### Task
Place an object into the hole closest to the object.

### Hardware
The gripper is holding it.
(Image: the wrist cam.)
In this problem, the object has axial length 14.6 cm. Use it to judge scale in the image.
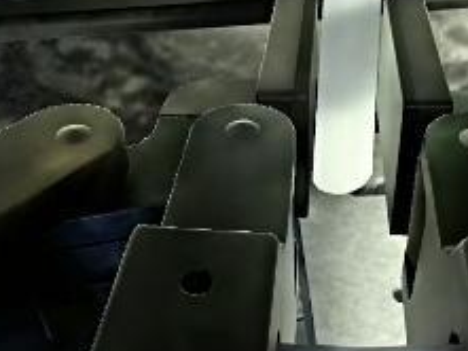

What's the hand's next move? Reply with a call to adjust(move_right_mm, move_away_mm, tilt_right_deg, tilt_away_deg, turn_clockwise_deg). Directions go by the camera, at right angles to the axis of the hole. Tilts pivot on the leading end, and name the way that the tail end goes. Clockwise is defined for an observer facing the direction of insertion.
adjust(8.5, 2.3, 1, -3, 0)
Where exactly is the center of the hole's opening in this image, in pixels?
[380, 186]
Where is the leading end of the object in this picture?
[342, 191]
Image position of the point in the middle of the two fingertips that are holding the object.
[348, 39]
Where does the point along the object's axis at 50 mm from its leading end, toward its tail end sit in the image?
[344, 34]
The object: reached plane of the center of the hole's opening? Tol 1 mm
yes
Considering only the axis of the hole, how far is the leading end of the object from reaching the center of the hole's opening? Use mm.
0 mm
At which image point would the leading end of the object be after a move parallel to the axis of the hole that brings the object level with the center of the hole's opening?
[342, 192]
